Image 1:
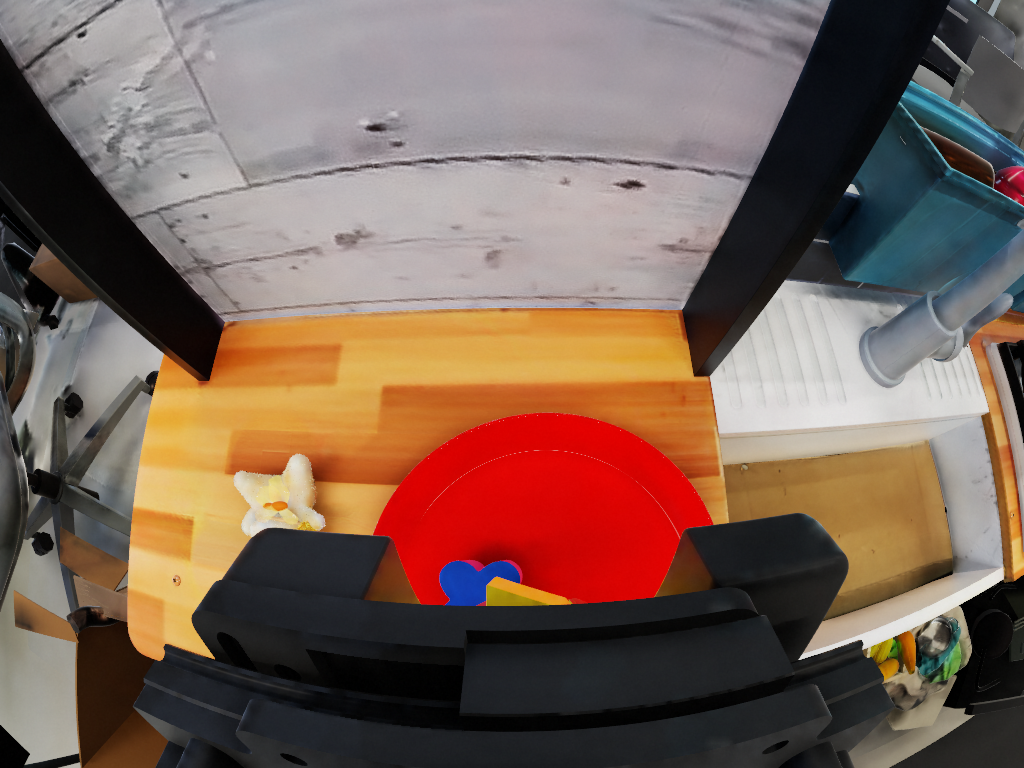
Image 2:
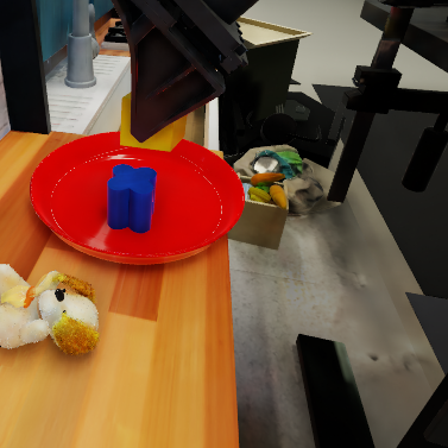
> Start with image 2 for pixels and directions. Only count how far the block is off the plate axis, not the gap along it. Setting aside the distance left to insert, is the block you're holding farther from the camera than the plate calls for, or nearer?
Nearer

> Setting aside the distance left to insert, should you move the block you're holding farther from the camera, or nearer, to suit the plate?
Farther

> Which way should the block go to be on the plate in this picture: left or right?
left
